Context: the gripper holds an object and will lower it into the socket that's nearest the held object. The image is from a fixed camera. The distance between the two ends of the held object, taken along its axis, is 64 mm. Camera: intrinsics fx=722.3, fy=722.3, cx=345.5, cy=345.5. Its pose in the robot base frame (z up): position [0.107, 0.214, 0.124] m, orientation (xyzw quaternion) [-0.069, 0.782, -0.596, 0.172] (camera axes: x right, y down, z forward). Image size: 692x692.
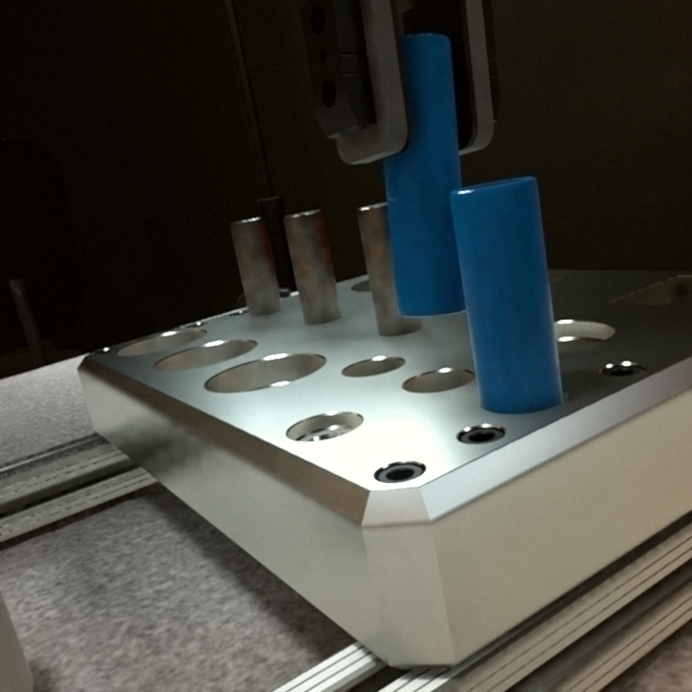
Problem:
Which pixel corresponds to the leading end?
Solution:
(434, 312)

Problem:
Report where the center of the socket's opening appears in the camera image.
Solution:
(438, 380)

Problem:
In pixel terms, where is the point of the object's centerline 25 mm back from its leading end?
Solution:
(425, 210)

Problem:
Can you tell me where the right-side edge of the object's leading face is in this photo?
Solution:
(471, 308)

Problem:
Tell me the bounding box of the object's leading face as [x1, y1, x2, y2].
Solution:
[398, 306, 471, 317]

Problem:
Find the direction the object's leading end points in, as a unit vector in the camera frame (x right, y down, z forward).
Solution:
[0.11, 0.98, 0.16]

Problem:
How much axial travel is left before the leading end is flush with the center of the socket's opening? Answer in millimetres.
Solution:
18.9 mm

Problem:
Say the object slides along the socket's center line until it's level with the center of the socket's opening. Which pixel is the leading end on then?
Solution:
(446, 383)

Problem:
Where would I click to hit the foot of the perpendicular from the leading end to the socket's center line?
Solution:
(426, 310)

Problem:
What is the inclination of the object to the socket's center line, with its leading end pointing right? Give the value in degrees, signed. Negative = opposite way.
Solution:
-4

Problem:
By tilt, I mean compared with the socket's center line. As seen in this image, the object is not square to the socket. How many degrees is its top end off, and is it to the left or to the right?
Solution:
4 degrees, to the right

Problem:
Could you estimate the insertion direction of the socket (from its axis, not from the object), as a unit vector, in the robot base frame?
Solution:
[0.00, 0.00, -1.00]

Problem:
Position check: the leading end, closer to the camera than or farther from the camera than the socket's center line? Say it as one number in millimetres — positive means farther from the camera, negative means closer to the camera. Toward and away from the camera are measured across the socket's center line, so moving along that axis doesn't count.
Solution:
-3.4

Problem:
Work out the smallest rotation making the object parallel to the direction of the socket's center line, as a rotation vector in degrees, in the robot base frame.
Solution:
[-6, 3, 0]

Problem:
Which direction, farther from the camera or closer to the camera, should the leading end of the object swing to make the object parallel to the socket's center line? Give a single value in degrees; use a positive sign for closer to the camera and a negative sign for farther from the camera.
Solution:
-5

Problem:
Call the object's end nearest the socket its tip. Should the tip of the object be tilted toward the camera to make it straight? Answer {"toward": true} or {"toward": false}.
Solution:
{"toward": false}

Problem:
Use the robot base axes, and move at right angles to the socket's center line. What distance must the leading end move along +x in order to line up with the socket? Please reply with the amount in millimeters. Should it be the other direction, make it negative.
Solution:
2.6

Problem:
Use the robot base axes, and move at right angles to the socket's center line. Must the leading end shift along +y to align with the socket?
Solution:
no
